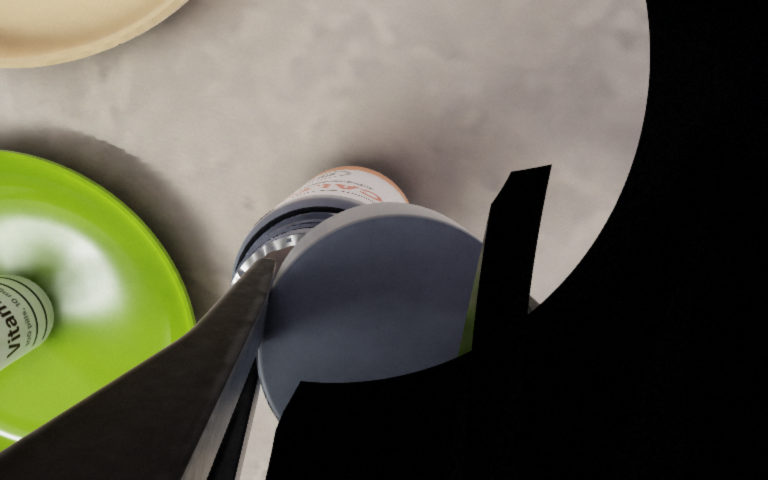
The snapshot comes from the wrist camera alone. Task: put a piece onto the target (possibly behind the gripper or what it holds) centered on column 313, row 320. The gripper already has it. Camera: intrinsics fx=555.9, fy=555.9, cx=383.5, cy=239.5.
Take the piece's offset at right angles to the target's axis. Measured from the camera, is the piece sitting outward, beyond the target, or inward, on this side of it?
Inward

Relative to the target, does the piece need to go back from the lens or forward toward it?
Back from the lens, 8.3 mm.

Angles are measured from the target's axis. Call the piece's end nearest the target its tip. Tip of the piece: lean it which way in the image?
Right

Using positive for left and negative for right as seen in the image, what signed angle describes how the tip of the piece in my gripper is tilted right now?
6°

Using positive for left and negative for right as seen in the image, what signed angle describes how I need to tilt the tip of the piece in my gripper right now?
-6°

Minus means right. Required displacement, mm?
15.6 mm

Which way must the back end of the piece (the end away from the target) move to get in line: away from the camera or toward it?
Away from the camera

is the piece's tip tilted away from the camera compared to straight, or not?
yes

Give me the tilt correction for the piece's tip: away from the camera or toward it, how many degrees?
Toward the camera, 5°
